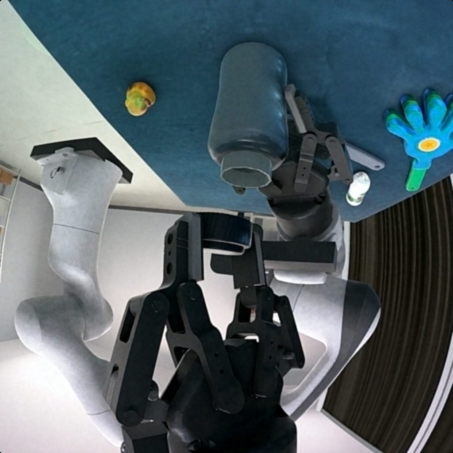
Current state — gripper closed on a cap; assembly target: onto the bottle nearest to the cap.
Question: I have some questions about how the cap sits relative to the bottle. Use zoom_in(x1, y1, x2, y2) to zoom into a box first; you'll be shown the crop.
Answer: zoom_in(170, 90, 340, 260)
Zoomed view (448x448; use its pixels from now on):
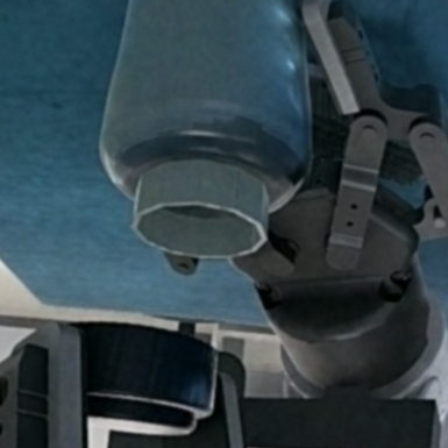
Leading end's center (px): [132, 343]
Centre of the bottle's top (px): [198, 233]
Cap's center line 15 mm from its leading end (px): [124, 404]
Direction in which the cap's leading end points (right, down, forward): [0.12, -0.97, 0.20]
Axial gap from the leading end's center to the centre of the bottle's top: 32.2 mm
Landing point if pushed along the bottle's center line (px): [147, 222]
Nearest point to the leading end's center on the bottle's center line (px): [186, 352]
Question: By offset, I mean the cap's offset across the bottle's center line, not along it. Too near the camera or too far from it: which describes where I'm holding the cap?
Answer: Too near the camera.
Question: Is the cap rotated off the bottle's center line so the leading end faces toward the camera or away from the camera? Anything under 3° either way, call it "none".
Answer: none
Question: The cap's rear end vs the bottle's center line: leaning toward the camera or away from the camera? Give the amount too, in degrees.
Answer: 1° toward
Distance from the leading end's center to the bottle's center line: 13.7 mm
